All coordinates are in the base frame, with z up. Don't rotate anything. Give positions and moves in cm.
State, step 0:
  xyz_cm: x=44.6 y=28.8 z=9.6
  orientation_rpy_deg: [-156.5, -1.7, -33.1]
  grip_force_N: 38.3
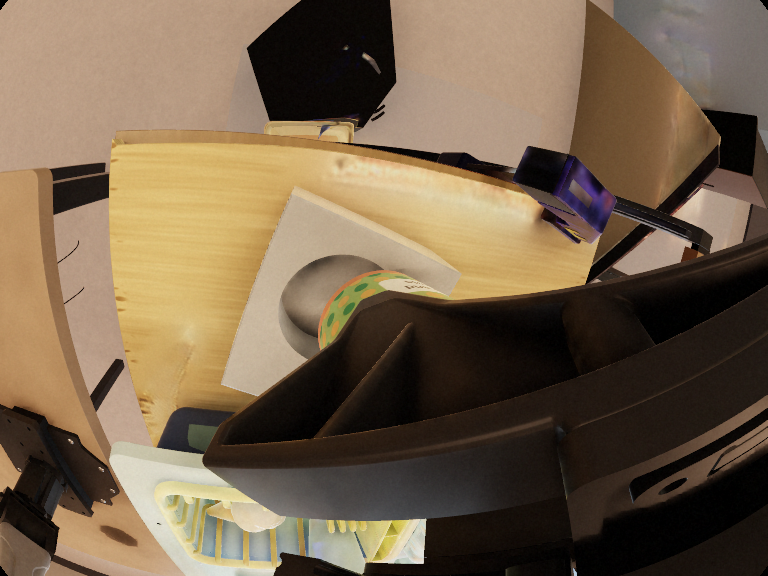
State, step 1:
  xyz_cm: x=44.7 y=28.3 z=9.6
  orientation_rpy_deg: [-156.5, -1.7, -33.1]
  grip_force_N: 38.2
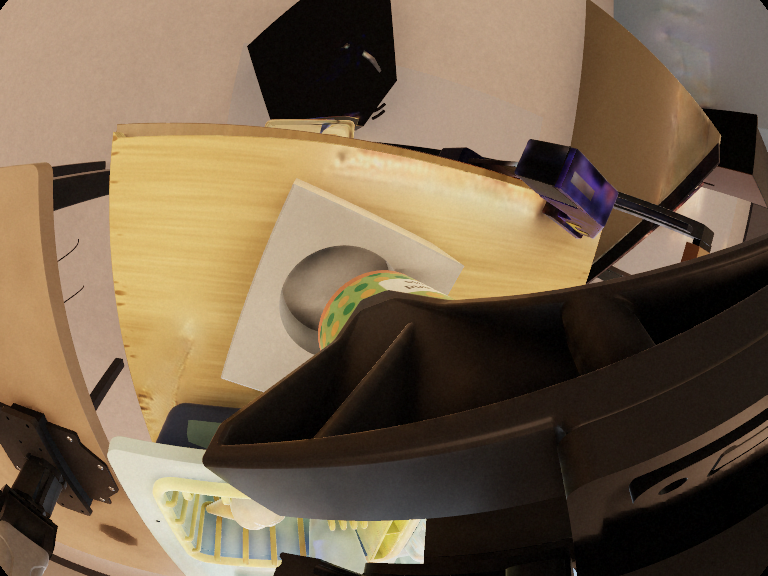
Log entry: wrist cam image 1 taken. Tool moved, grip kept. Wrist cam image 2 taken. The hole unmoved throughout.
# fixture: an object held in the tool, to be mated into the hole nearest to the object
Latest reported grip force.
38.2 N

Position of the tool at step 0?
x=44.6 y=28.8 z=9.6
